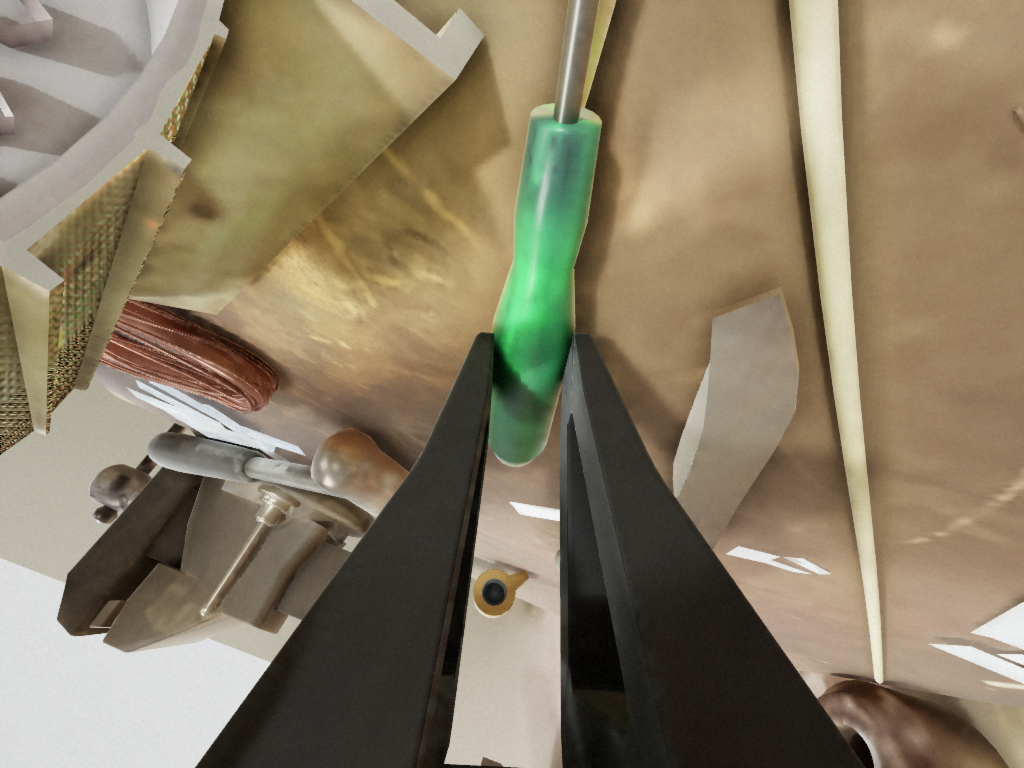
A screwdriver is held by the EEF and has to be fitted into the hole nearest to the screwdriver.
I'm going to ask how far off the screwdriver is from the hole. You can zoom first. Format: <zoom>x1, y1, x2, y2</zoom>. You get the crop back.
<zoom>240, 260, 690, 710</zoom>
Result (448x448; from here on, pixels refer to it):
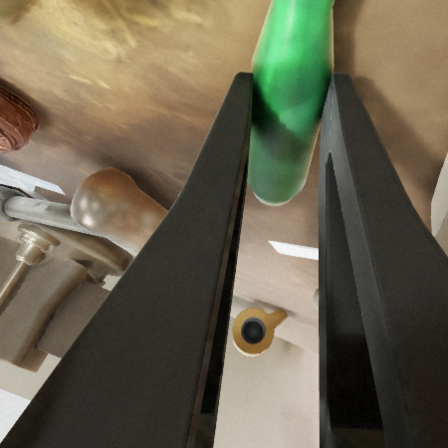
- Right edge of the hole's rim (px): [264, 330]
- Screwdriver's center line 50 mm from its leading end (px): [291, 73]
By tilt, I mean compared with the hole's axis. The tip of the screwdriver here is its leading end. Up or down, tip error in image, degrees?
Down 3.7°
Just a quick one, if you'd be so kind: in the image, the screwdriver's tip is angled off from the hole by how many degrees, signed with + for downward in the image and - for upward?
+3.7°
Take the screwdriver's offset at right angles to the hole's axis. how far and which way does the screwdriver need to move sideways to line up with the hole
2.7 mm right
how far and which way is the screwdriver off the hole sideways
2.7 mm left
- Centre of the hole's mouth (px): [253, 330]
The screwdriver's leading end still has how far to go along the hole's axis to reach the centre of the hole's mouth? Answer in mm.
Can't tell exactly from nearly end-on: about 237 to 276 mm. A look from the side would help.
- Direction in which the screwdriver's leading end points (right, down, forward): [-0.07, 0.59, 0.80]
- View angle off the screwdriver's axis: 28.1°
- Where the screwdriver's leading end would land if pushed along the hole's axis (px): [250, 320]
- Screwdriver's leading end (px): [273, 188]
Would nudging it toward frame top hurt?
Yes
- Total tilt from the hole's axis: 3.7°
